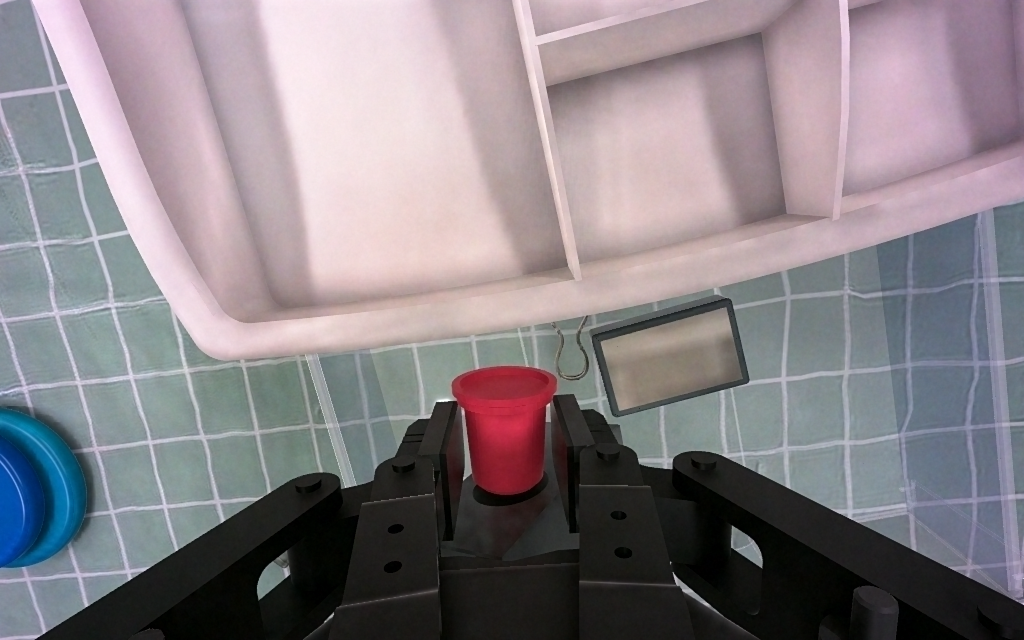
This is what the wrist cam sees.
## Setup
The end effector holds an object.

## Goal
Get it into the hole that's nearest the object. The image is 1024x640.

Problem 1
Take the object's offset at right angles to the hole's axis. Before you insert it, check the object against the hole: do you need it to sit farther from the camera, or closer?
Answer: Farther
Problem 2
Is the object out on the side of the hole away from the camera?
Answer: No
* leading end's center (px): (508, 479)
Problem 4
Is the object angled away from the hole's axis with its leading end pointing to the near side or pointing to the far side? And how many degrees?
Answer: 3 deg to the far side
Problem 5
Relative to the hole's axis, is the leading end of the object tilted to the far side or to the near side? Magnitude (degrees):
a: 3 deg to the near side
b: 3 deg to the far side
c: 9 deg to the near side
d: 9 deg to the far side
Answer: b
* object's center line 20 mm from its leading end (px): (505, 415)
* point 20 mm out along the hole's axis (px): (497, 424)
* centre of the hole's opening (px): (510, 485)
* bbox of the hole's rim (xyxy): [472, 466, 548, 506]
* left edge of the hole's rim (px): (472, 494)
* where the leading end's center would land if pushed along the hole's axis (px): (511, 495)
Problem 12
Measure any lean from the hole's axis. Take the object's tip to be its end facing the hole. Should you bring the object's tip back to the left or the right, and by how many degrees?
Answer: The right, 9°
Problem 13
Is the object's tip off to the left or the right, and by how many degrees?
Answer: The left, 9°
